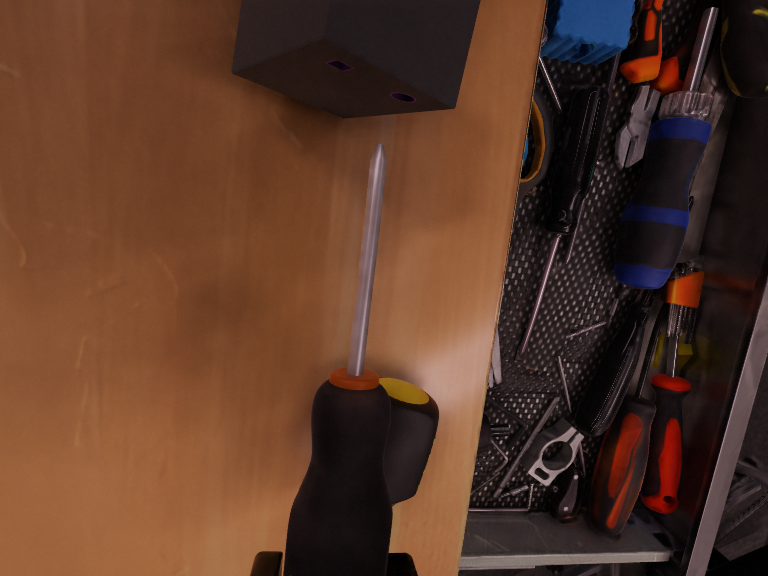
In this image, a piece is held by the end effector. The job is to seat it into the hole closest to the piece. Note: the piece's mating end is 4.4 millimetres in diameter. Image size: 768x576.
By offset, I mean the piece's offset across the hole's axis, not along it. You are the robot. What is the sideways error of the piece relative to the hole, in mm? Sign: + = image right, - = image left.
-3.4 mm

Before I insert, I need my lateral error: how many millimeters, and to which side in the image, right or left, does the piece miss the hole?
3.4 mm, left

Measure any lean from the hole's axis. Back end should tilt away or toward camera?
away

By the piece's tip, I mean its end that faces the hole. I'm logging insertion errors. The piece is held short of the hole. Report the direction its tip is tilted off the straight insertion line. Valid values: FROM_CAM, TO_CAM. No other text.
FROM_CAM

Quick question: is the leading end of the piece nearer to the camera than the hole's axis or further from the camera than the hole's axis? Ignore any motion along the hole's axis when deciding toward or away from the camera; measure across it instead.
nearer

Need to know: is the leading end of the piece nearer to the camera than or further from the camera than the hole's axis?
nearer

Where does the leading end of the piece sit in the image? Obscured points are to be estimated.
[380, 144]

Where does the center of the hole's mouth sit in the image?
[403, 97]

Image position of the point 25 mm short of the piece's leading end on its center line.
[370, 239]

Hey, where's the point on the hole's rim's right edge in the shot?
[414, 100]

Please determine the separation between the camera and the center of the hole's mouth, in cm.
12.1 cm

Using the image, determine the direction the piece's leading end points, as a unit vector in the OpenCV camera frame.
[0.11, -0.99, -0.06]

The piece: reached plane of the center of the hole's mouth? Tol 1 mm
no

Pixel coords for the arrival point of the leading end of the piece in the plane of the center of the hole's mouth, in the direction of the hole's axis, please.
[391, 88]

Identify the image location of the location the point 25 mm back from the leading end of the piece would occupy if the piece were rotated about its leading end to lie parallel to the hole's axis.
[360, 238]
